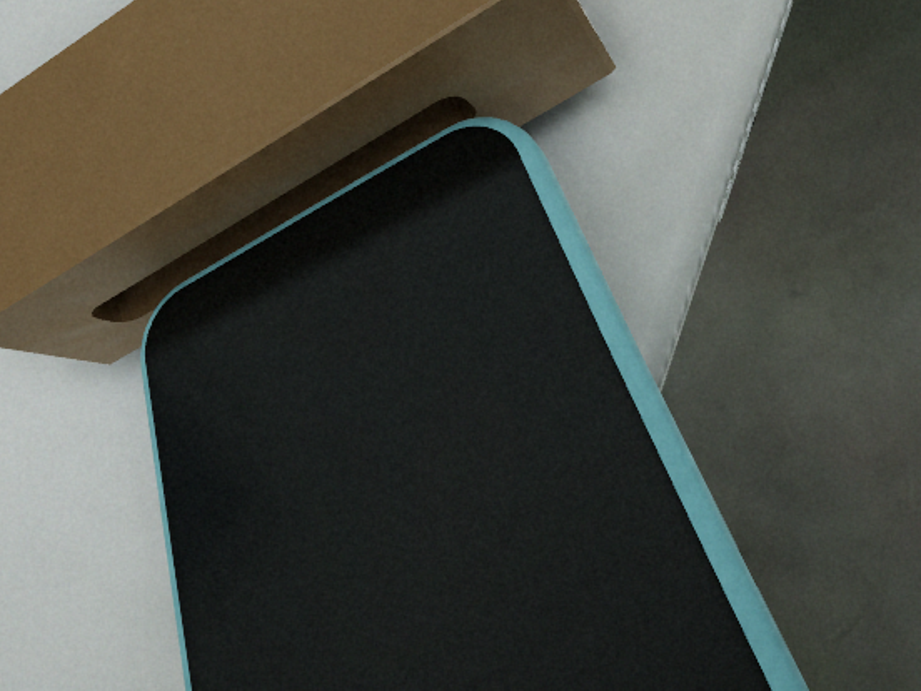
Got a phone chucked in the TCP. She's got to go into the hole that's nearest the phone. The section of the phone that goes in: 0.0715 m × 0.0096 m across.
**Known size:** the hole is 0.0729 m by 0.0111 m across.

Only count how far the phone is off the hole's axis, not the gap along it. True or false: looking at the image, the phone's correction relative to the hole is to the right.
False

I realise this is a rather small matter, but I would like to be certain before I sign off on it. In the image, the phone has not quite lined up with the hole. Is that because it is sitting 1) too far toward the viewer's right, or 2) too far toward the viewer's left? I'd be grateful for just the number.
1

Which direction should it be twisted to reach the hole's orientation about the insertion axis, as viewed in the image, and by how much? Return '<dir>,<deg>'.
counterclockwise,2

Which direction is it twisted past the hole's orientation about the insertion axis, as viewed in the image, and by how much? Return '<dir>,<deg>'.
clockwise,2

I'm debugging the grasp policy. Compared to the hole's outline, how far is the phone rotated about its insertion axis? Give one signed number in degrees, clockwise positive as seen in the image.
2°

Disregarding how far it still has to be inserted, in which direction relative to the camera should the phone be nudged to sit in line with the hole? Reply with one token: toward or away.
away

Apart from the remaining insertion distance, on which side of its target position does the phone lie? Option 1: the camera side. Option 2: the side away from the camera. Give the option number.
1

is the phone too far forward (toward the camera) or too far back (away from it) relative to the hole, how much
too far forward, 2.1 mm

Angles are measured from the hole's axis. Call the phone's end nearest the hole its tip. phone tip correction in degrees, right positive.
-4

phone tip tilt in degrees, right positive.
4

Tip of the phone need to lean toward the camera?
Yes
